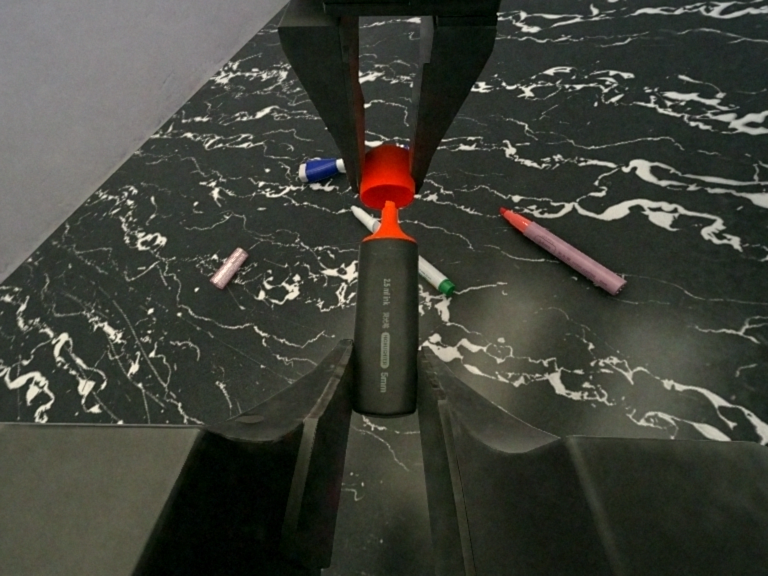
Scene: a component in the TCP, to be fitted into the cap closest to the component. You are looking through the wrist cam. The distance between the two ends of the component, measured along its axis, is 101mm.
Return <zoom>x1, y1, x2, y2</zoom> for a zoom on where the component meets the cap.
<zoom>340, 170, 440, 270</zoom>
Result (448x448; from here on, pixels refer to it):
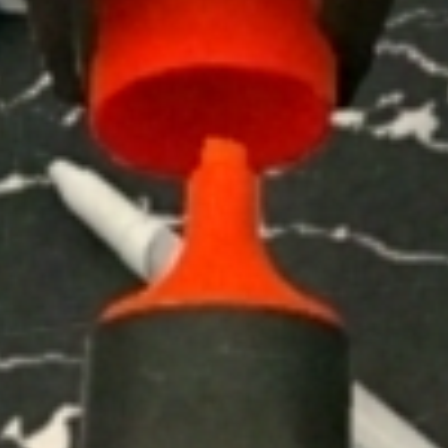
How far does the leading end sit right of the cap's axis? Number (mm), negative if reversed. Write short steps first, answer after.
Leading end at (225, 137), cap at (212, 123)
Gap along the axis ≈ 1.0 mm
Pushed straight in, it lands at (225, 131)
Its miss has a component of 12.5 px right
Scale that way ≈ 9.05 px/mm
Offset = 12.5 / 9.05 = 1.4 mm
So: 1.4
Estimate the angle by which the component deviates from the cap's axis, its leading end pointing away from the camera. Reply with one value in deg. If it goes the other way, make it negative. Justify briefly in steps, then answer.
Leading end at (225, 137)
30 mm back along its center line: (218, 369)
If it were straight, that would be at (223, 347)
The difference has a component of 23.9 px farther from the camera
At about 6.31 px/mm, that's 23.9 / 6.31 = 3.8 mm
Its rear end leans asin(3.8 / 30) = 7° that way, so its leading end points closer to the camera
So: -7
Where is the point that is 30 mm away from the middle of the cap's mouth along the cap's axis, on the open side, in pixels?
(209, 332)
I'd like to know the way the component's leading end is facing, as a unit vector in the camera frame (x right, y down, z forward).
[0.03, -0.90, 0.44]
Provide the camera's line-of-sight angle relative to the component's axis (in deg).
50°
